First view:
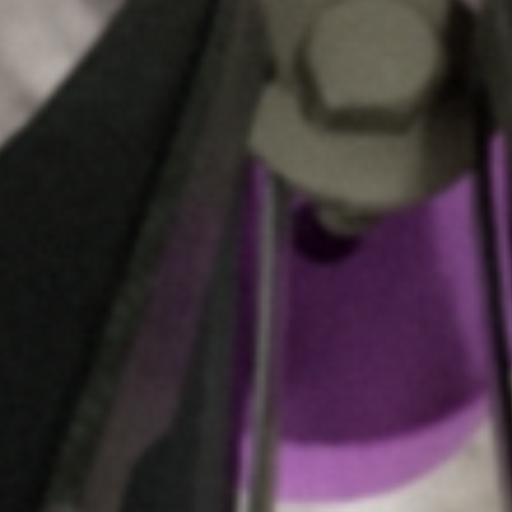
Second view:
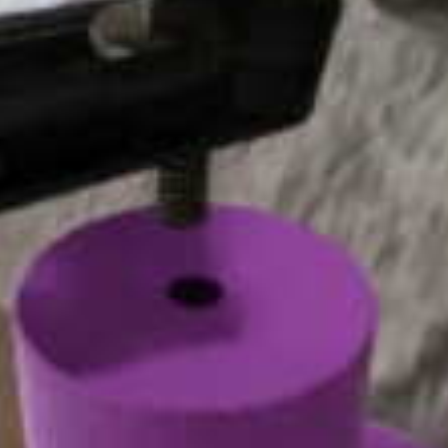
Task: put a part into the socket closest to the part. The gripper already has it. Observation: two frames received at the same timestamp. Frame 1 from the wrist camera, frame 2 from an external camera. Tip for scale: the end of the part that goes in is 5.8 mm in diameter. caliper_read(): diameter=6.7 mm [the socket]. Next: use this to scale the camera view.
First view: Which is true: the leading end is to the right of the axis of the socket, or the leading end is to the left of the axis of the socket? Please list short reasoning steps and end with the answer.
Leading end at [348, 207], socket at [325, 230]
Gap along the axis ≈ 10.3 mm
Pushed straight in, it lands at [341, 250]
Its miss has a component of 18.6 px right
Scale that way ≈ 11.39 px/mm
Offset = 18.6 / 11.39 = 1.6 mm
=> right
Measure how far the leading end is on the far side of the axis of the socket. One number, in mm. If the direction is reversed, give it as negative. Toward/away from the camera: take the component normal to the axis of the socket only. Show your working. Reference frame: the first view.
The first view: leading end at [348, 207], socket at [325, 230]
The second view: leading end at [181, 221], socket at [195, 291]
Let g be the gap along the axis, d the offset away from the first view's camera, and s the offset to the right in the first view
s ≈ 1.6 mm
In the first view it looks 2.2 mm out along the axis: 0.37 g + 0.93 d - 0.02 s = 2.2
In the second view it looks 7.6 mm out along the axis: 0.83 g + 0.03 d - 0.56 s = 7.6
Solving: g = 10.3 mm, d = -1.7 mm
=> -1.7
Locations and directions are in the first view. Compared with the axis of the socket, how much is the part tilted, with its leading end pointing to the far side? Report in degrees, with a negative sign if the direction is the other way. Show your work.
If it were straight, the part would be seen about 23° from end-on
It's seen about 24° from end-on
Its back end leans 24 - 23 = 1° to the far side, so its leading end points to the near side
=> -1
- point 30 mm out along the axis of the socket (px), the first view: [343, 78]
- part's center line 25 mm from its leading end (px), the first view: [370, 61]
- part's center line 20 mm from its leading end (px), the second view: [189, 48]
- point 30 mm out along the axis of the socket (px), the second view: [202, 44]
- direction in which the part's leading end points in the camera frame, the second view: [-0.15, 0.80, 0.59]
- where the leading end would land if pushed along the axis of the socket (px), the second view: [180, 300]
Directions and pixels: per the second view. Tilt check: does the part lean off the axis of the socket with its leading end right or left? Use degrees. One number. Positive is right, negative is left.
-1
